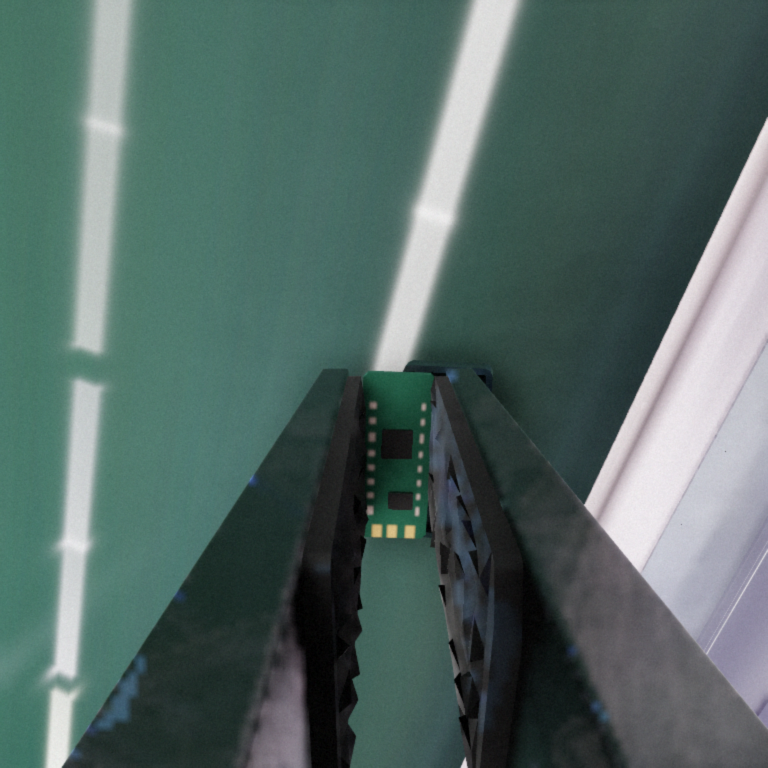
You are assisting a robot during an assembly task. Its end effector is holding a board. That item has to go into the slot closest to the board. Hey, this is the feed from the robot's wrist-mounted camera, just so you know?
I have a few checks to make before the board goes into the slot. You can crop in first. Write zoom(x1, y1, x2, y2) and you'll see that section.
zoom(230, 250, 600, 620)
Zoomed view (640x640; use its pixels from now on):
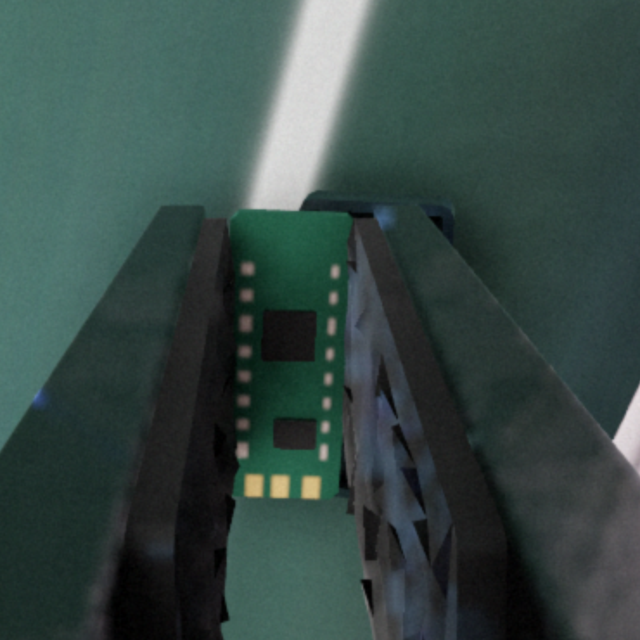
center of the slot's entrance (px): (370, 358)
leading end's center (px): (287, 357)
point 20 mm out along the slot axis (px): (342, 460)
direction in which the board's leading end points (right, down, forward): [0.00, -0.30, 0.95]
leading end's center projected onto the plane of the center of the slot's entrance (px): (305, 321)
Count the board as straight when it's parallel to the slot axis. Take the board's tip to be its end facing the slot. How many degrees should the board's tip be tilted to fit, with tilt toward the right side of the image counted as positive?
13°
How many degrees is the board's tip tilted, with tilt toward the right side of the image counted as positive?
-13°
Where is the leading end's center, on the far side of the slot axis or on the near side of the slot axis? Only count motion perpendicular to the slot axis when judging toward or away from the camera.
near side
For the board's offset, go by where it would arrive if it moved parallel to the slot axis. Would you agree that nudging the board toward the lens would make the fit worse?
Yes
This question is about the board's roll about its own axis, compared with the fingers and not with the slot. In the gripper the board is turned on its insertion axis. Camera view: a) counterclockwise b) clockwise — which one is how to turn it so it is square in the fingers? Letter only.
a
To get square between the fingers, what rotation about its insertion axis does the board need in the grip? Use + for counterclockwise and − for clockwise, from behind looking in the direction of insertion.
2°
